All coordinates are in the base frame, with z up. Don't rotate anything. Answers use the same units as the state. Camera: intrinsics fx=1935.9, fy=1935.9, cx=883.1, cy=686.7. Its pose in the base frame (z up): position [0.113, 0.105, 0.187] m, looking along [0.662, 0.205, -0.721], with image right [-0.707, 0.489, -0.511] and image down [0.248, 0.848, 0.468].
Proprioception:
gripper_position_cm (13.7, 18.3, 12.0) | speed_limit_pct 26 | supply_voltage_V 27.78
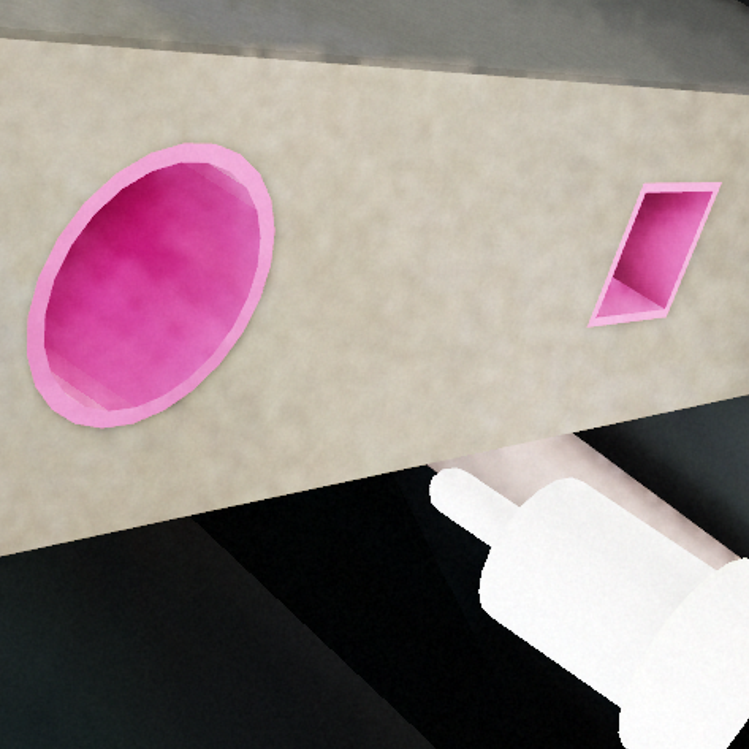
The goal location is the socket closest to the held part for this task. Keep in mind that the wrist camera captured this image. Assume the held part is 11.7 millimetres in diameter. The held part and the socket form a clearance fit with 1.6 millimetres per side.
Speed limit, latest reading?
26%

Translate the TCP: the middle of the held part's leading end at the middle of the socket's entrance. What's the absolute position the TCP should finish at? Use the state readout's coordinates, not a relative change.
(14.5, 16.7, 12.3)
